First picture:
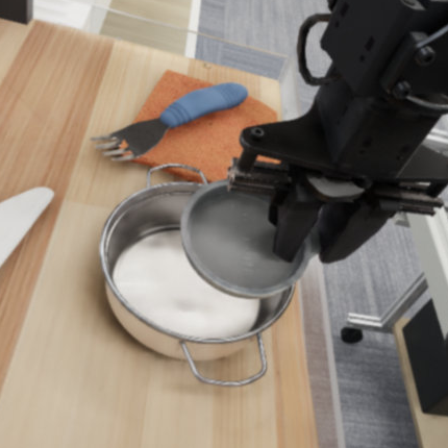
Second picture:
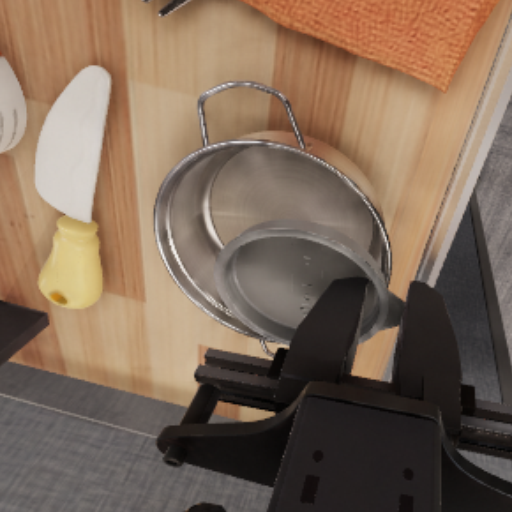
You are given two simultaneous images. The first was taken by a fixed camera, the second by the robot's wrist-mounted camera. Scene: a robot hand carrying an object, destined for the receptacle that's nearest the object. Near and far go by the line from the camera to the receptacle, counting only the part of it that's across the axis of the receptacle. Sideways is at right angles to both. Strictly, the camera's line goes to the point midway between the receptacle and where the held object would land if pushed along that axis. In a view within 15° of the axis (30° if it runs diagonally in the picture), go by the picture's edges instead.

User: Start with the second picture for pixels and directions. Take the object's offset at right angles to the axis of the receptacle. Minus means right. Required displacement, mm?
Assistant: 16.5 mm
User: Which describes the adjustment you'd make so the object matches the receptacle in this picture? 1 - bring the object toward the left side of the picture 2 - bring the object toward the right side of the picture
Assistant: 1
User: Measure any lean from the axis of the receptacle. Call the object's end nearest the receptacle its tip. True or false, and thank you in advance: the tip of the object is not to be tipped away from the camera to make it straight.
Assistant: False
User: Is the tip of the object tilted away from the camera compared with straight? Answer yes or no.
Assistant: no
